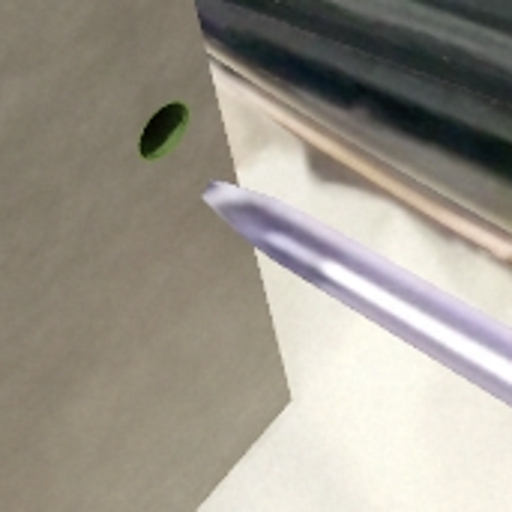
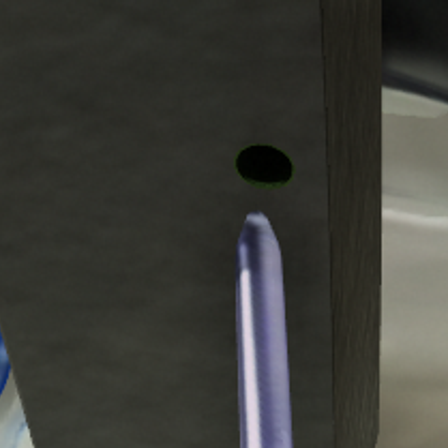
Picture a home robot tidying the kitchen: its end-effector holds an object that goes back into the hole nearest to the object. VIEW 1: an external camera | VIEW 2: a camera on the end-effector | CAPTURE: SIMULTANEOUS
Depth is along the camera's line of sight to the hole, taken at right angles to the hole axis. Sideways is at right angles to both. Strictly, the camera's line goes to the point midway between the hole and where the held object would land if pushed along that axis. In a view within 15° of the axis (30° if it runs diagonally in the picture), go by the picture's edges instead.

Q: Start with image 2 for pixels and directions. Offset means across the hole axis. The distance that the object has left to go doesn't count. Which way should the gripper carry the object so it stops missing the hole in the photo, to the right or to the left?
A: It should carry it to the left.
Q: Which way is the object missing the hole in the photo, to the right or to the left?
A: It's missing it to the right.
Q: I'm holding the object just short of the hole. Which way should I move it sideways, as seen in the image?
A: Left.
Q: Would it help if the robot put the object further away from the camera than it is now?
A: No
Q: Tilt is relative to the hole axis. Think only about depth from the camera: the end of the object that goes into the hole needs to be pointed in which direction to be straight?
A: Away from the camera
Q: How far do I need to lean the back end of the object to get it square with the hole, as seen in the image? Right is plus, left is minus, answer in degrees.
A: -14.3°
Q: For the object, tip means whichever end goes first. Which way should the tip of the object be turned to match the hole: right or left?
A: Right
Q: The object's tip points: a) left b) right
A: a
